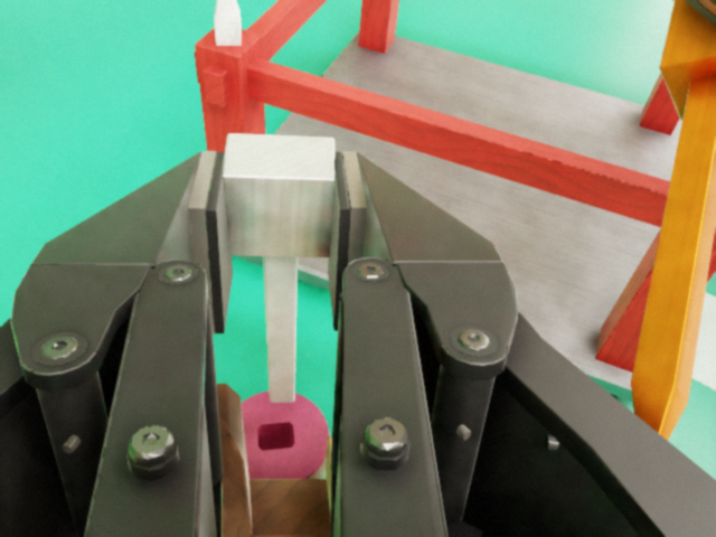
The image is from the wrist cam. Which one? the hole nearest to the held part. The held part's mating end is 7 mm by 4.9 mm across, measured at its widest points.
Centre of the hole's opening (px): (276, 436)
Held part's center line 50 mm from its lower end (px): (281, 283)
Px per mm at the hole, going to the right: 3.7
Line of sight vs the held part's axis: 30.1°
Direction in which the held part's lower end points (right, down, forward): [-0.08, 0.66, 0.75]
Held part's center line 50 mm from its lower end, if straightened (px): (280, 282)
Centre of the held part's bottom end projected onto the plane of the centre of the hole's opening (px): (282, 409)
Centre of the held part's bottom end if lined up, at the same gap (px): (275, 426)
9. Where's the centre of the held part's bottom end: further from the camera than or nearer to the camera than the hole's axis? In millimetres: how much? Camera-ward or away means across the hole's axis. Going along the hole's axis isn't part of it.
Further, 8.2 mm
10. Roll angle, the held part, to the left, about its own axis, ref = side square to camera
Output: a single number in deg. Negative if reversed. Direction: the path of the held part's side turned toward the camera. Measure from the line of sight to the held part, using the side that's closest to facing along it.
2.4
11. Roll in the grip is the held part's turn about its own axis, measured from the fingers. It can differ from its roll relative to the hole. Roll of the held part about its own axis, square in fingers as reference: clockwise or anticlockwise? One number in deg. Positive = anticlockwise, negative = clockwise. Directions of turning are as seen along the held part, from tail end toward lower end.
-1.8
